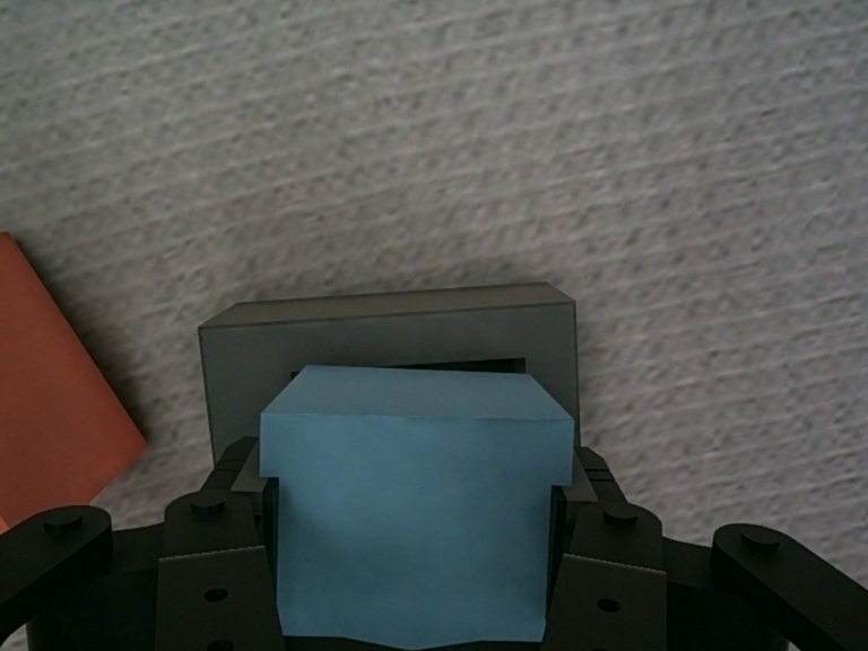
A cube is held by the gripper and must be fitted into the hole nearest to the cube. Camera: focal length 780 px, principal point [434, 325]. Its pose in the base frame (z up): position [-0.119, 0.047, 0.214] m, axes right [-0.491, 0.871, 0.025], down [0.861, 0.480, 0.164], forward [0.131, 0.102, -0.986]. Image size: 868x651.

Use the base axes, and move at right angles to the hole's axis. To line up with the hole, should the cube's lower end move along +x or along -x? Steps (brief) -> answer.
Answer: Move right ≈ 0.3 mm, along [-0.49, 0.87, 0.00]
Move to the far side ≈ 1.3 mm, along [0.87, 0.49, 0.00]
x: 0.3 × -0.49 + 1.3 × 0.87 = 1.0 mm
So: +x
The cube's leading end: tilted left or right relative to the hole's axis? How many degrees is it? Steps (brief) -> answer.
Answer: Leading end at [414, 479]
50 mm back along its center line: [412, 565]
If it were straight, that would be at [414, 589]
The difference has a component of 2.0 px left
At about 6.15 px/mm, that's 2.0 / 6.15 = 0.3 mm
Its rear end leans asin(0.3 / 50) = 0° that way
So: 0 degrees
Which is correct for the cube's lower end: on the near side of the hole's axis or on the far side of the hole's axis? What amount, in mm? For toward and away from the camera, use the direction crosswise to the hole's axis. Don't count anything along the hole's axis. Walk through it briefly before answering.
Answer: Leading end at [414, 479], hole at [416, 477]
Gap along the axis ≈ 4.8 mm
Pushed straight in, it lands at [414, 471]
Its miss has a component of 5.3 px to the near side
Scale that way ≈ 4.11 px/mm
Offset = 5.3 / 4.11 = 1.3 mm
So: Near side, 1.3 mm
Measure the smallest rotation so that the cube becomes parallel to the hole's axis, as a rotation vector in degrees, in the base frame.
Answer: [-3, 4, 0]
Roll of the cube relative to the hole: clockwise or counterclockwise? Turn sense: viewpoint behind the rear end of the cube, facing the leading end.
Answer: Clockwise
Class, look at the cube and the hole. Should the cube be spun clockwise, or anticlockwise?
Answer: anticlockwise
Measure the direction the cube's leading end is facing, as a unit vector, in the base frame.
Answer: [0.07, 0.05, -1.00]
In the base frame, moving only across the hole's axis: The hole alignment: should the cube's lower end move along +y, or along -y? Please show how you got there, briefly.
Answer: Move right ≈ 0.3 mm, along [-0.49, 0.87, 0.00]
Move to the far side ≈ 1.3 mm, along [0.87, 0.49, 0.00]
y: 0.3 × 0.87 + 1.3 × 0.49 = 0.9 mm
So: +y
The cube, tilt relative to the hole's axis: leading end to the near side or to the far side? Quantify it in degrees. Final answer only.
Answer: Far side, 5 degrees
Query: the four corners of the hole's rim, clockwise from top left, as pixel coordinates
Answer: [290, 372], [525, 355], [535, 577], [311, 593]
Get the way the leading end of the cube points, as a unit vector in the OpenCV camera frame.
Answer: [-0.02, -0.08, 1.00]
